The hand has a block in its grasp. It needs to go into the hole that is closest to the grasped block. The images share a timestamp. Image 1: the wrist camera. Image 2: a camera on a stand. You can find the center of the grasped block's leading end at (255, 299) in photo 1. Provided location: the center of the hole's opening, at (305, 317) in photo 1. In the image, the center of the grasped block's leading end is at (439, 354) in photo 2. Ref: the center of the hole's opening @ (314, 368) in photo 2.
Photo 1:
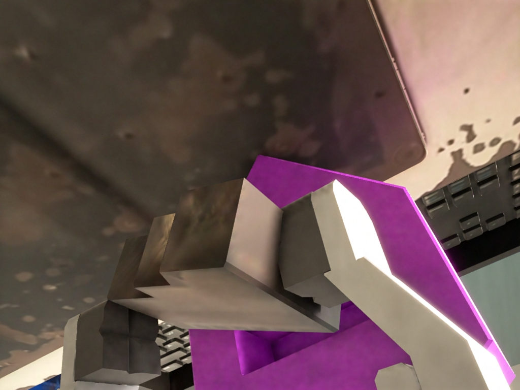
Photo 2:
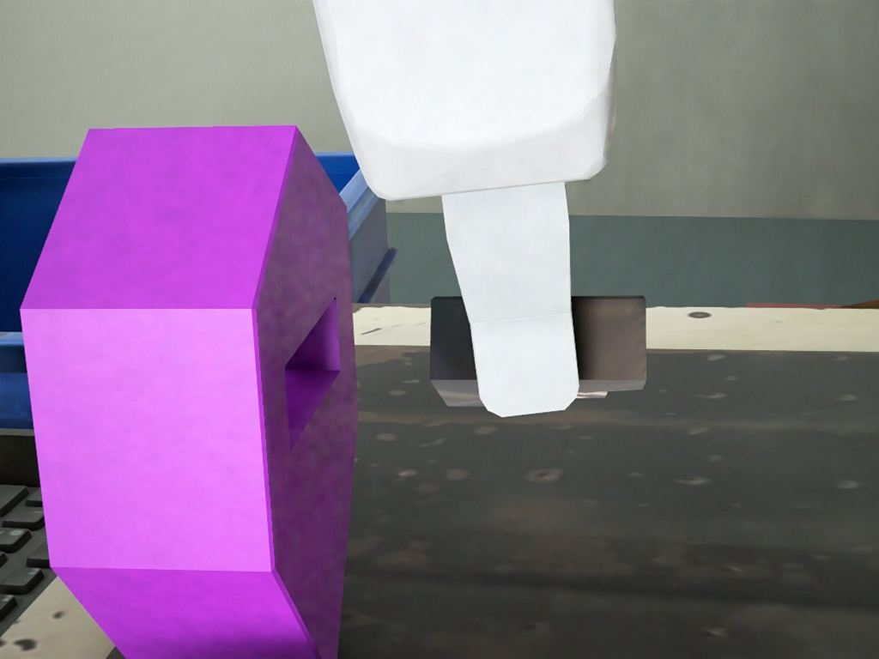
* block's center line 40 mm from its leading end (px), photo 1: (137, 236)
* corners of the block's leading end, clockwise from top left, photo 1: (195, 274), (344, 264), (338, 333), (181, 329)
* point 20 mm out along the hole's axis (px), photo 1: (271, 295)
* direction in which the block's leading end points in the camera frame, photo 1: [0.58, 0.47, 0.67]
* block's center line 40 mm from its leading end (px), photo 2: (637, 355)
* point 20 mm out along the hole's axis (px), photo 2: (411, 368)
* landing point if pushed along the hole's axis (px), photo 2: (316, 354)
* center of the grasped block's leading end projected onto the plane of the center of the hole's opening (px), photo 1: (301, 327)
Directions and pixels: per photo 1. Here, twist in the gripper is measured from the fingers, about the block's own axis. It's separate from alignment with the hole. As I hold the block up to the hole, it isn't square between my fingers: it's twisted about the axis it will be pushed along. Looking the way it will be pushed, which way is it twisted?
Clockwise
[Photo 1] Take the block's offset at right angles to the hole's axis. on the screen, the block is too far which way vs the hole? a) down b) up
a
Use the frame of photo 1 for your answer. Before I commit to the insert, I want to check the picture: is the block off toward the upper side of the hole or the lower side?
It's off toward the lower side in the picture.
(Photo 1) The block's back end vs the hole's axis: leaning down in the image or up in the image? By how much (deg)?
down, 1.9°
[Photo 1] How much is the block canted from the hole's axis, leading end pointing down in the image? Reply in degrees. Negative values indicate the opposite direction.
-1.9
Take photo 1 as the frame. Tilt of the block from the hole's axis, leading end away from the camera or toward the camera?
toward
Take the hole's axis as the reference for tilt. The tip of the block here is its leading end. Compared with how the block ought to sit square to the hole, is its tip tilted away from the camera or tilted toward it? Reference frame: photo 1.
Toward it
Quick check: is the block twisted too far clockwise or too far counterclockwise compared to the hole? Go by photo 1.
clockwise
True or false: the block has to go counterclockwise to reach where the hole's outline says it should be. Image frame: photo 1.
True.
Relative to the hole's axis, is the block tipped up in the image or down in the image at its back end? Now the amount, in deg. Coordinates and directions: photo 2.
0.0°
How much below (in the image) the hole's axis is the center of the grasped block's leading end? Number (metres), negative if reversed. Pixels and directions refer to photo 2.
-0.003
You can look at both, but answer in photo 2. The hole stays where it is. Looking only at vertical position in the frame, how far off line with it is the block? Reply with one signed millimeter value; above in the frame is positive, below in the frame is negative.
+3 mm
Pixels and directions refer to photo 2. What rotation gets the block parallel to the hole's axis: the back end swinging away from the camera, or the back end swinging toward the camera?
toward
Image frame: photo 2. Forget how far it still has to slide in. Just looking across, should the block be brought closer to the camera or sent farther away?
closer
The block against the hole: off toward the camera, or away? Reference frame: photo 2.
away
